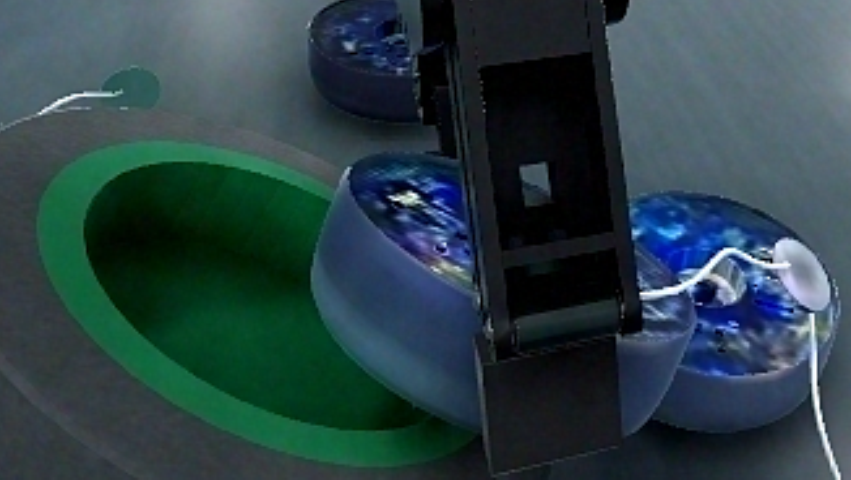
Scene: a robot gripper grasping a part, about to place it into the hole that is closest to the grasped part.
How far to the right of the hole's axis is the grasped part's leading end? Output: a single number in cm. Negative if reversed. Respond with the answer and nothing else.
3.29
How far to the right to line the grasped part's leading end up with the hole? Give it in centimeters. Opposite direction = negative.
-3.29
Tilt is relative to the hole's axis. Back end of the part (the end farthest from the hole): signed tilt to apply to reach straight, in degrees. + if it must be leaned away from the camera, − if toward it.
-2.4°
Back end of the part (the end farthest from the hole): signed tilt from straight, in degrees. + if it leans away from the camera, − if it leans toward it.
2.4°
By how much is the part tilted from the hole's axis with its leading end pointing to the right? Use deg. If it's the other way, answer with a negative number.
8.3
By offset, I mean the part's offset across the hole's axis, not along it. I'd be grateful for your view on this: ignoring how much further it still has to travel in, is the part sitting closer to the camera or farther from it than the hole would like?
farther
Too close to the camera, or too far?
Too far.
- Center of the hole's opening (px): (292, 278)
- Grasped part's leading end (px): (479, 339)
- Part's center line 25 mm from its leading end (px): (534, 210)
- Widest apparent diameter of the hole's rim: 414 px
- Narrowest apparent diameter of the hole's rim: 218 px
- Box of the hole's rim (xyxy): [84, 162, 467, 430]
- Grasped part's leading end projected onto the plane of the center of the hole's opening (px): (467, 359)
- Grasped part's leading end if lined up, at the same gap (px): (304, 257)
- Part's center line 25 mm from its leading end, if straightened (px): (553, 222)
